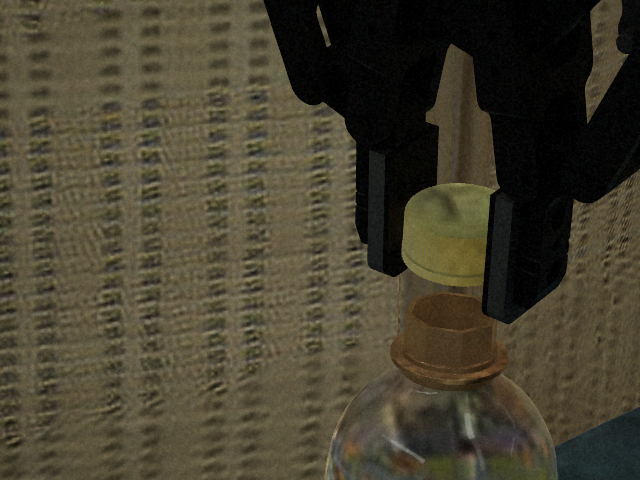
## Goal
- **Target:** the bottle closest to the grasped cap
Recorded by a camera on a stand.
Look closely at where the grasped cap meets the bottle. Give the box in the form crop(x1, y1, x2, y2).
crop(350, 140, 570, 360)
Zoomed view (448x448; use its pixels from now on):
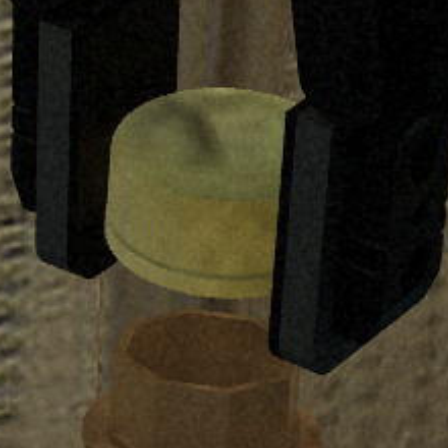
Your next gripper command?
Tilt the grasped cap's top 7° away from the camera, pivoting on its bottom. Then guide it straight on.
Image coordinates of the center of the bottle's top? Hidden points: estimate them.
[208, 349]
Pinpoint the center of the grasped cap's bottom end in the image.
[222, 236]
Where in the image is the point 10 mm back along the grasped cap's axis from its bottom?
[227, 169]
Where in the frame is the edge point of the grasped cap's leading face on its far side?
[227, 176]
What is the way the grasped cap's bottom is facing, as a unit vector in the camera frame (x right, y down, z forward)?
[-0.02, 0.86, 0.52]
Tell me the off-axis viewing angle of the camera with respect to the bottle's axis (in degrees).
64
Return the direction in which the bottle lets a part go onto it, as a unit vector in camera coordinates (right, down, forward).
[-0.04, 0.91, 0.41]
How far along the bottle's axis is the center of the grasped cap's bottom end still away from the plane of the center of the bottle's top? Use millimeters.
16.3 mm
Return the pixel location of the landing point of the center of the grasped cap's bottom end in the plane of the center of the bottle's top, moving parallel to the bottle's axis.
[213, 349]
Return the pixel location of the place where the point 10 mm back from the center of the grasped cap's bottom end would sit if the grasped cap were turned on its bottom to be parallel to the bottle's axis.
[228, 165]
